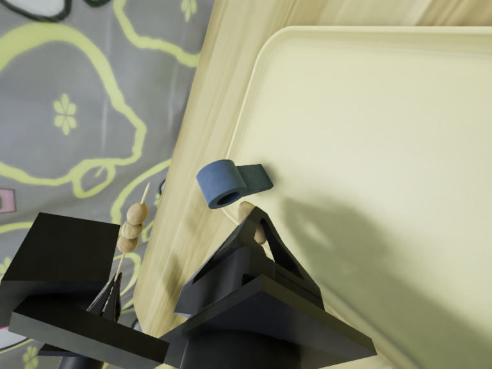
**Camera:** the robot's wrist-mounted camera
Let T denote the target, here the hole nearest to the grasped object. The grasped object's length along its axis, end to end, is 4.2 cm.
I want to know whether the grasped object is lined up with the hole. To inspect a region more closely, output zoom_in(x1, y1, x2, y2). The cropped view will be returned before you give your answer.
zoom_in(180, 170, 300, 290)
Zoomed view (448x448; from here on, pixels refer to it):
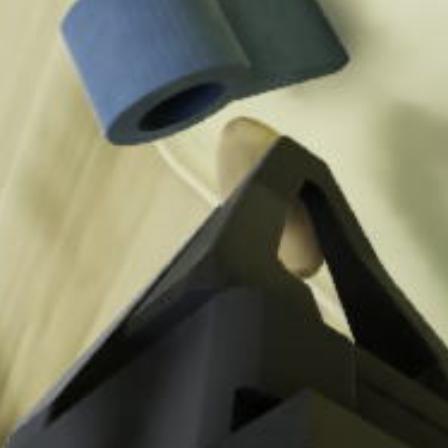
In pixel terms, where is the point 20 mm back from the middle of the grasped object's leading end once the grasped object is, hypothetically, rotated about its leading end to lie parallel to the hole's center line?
(268, 190)
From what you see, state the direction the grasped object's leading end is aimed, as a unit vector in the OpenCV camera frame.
[-0.44, -0.85, 0.31]
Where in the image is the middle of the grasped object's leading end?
(232, 119)
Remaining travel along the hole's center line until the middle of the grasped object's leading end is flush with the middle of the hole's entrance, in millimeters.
10 mm
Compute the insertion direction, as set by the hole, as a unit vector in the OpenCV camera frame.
[-0.44, -0.84, 0.33]
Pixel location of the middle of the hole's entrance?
(181, 107)
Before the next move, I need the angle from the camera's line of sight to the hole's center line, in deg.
72
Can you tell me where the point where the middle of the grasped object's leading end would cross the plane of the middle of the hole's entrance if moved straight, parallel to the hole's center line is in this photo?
(216, 86)
